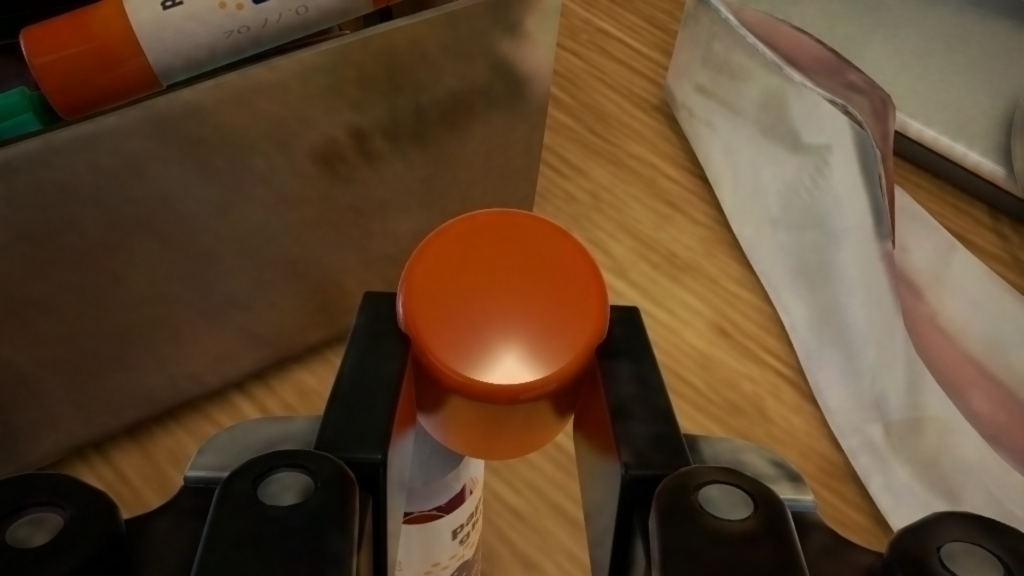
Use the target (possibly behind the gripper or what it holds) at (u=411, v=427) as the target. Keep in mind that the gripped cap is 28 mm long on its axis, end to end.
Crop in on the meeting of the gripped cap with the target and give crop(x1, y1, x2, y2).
crop(270, 130, 680, 540)
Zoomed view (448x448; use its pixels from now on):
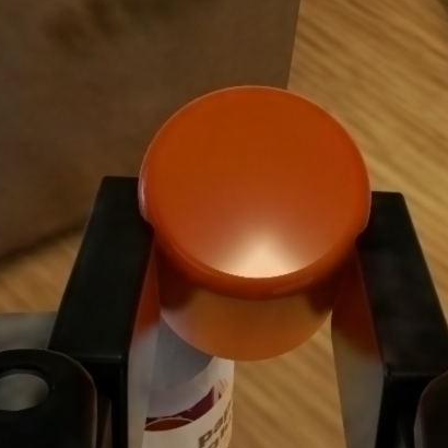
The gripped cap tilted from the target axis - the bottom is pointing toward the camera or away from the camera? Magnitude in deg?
away, 10 degrees
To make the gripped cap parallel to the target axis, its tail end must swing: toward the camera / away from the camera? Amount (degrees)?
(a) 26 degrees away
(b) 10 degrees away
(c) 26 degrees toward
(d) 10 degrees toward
b
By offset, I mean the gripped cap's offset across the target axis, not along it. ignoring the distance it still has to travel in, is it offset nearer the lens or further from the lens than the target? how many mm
nearer the lens, 1.4 mm
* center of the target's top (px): (154, 325)
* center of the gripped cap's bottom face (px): (244, 266)
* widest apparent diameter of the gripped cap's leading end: 193 px
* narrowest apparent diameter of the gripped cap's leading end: 183 px
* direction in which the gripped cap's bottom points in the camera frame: [-0.07, 0.42, 0.91]
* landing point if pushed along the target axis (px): (240, 330)
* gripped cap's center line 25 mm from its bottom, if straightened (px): (251, 159)
